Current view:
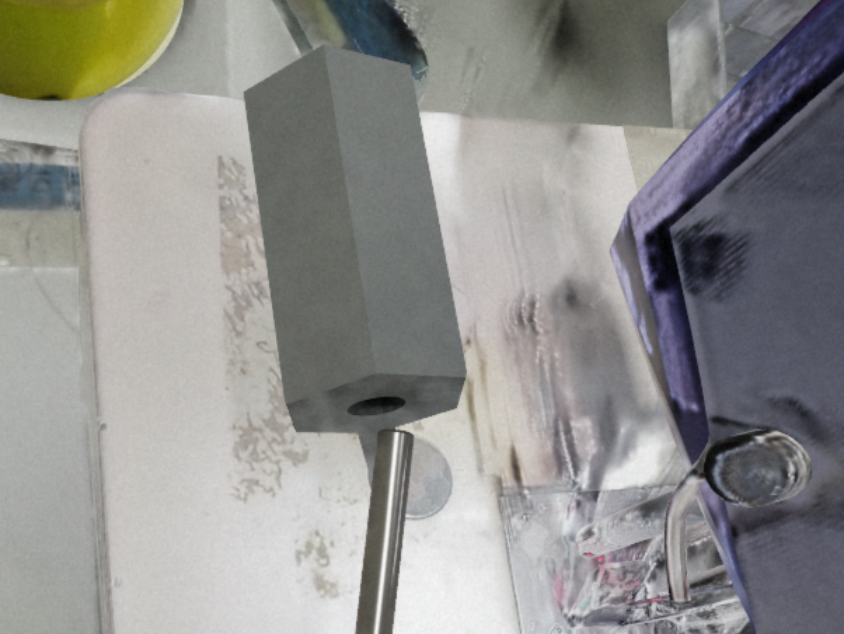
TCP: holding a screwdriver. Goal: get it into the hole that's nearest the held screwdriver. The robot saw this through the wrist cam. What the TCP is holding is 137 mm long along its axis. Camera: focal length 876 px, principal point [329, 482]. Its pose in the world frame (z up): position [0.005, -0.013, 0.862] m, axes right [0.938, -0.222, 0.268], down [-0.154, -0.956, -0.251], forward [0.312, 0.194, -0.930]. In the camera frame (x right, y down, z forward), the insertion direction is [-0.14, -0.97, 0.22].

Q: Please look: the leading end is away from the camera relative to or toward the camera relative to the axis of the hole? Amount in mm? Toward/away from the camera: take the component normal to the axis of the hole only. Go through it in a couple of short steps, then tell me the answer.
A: Leading end at [396, 431], hole at [376, 406]
Gap along the axis ≈ 2.8 mm
Pushed straight in, it lands at [392, 410]
Its miss has a component of 6.8 px away from the camera
Scale that way ≈ 2.31 px/mm
Offset = 6.8 / 2.31 = 2.9 mm
=> Away, 2.9 mm

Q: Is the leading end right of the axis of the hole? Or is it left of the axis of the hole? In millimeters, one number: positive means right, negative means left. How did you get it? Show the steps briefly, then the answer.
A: Leading end at [396, 431], hole at [376, 406]
Gap along the axis ≈ 2.8 mm
Pushed straight in, it lands at [392, 410]
Its miss has a component of 15.4 px right
Scale that way ≈ 7.9 px/mm
Offset = 15.4 / 7.9 = 1.9 mm
=> 1.9

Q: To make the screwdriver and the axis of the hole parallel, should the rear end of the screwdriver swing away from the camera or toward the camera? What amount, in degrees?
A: Toward, 7°

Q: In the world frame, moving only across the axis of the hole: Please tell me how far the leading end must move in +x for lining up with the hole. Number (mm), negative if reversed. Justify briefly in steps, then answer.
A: Move right ≈ -2.0 mm, along [0.92, -0.08, 0.37]
Move away from the camera ≈ -3.0 mm, along [0.37, -0.03, -0.93]
x: -2.0 × 0.92 + -3.0 × 0.37 = -3.0 mm
=> -3.0

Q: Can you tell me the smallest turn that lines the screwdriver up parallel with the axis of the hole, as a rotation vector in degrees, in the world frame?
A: [-12, 1, 11]

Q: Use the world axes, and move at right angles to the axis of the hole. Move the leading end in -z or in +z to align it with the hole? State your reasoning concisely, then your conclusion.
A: Move right ≈ -2.0 mm, along [0.92, -0.08, 0.37]
Move away from the camera ≈ -3.0 mm, along [0.37, -0.03, -0.93]
z: -2.0 × 0.37 + -3.0 × -0.93 = 2.0 mm
=> +z

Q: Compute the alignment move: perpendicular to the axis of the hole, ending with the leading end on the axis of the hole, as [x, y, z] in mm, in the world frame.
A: [-2.9, 0.3, 2.0]

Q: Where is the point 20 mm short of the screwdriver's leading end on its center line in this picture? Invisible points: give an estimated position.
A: [380, 588]

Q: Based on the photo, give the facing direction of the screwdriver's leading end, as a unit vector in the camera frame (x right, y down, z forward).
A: [0.10, -0.99, 0.08]

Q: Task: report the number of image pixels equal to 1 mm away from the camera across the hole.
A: 2.4

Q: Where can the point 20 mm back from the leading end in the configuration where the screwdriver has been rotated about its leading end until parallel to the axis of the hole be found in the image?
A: [421, 586]
